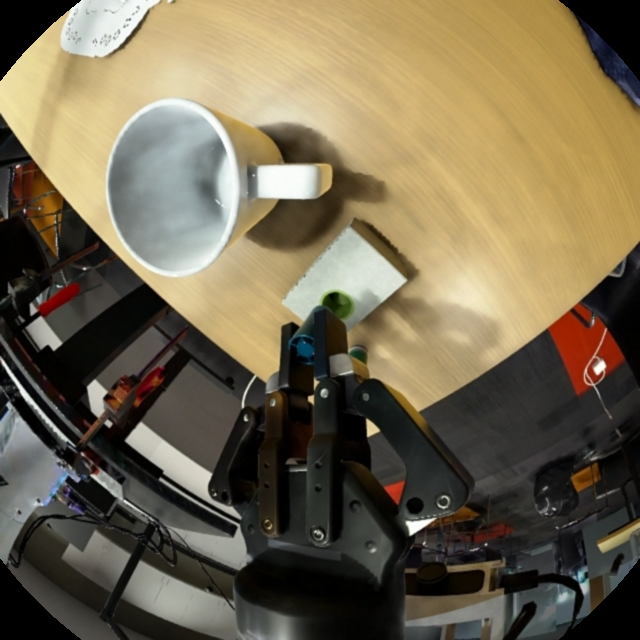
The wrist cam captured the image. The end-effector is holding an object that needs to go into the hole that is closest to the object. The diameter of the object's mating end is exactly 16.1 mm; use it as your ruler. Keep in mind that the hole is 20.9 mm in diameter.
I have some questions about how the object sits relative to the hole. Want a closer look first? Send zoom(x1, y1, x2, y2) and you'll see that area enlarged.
zoom(270, 270, 400, 400)
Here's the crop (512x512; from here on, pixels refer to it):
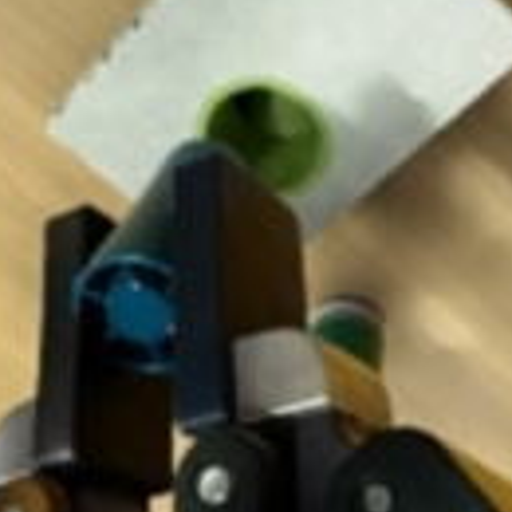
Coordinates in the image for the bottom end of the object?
[206, 177]
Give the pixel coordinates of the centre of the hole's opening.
[263, 140]
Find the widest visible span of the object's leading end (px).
91 px
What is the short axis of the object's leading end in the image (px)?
76 px
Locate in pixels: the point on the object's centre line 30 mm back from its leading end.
[151, 292]
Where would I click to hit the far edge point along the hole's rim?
[244, 187]
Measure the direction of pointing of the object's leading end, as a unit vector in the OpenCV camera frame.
[0.24, -0.51, 0.82]
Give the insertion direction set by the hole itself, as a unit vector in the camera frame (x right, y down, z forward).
[0.23, -0.52, 0.82]
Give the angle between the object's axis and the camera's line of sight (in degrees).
33°
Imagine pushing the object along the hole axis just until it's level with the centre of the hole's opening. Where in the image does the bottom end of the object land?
[238, 103]
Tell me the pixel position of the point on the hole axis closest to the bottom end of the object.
[234, 219]
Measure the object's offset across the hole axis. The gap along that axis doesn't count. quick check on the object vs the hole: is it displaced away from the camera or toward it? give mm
toward the camera, 5.2 mm
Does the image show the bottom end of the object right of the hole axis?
no
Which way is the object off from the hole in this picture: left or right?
left
